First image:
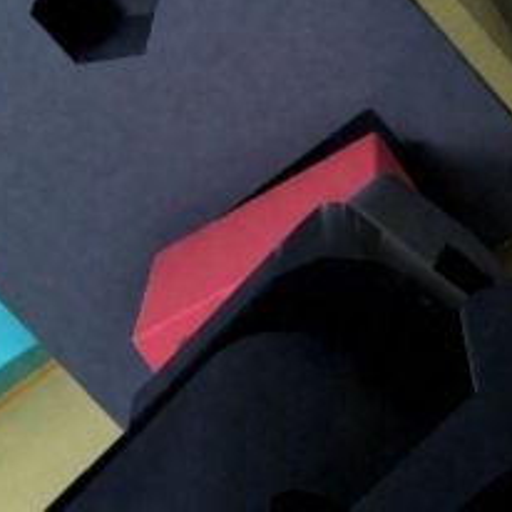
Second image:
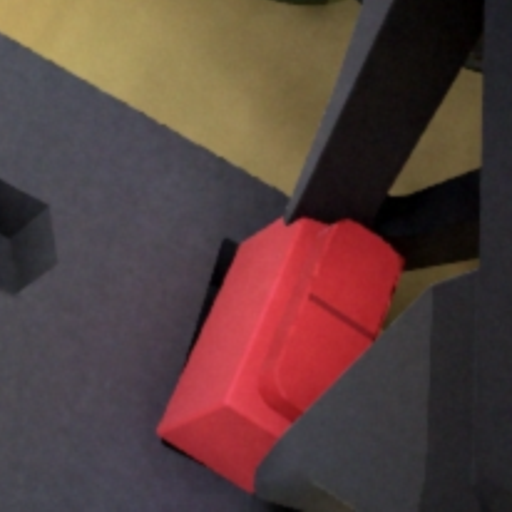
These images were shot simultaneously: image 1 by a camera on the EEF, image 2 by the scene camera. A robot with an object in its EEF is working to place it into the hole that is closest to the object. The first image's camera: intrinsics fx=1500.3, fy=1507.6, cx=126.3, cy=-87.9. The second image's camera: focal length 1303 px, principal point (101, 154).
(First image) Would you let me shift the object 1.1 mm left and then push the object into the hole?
No. That move goes the wrong way. Swing the object's tail end 3° right, pivoting on its leading end. Roll it 6° counterclockwise, as seen from its tail end. Shift the object 1.1 mm right. Then push it straight in.
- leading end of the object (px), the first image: (298, 245)
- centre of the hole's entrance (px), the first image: (307, 234)
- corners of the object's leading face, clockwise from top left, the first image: (153, 255), (376, 129), (448, 235), (224, 355)
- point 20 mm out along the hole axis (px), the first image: (308, 324)
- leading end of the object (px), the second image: (246, 363)
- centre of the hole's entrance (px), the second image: (243, 361)
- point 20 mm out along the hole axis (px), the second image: (325, 322)
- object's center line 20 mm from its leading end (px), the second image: (324, 325)
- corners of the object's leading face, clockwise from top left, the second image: (241, 241), (329, 299), (252, 495), (154, 433)
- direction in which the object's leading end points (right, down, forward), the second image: [-0.38, 0.37, 0.85]
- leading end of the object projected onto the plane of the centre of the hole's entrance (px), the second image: (239, 366)
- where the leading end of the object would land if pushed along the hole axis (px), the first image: (298, 237)

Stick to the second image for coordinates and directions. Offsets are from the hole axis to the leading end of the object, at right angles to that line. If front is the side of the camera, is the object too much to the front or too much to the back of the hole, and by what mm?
Too much to the front, 1.0 mm.
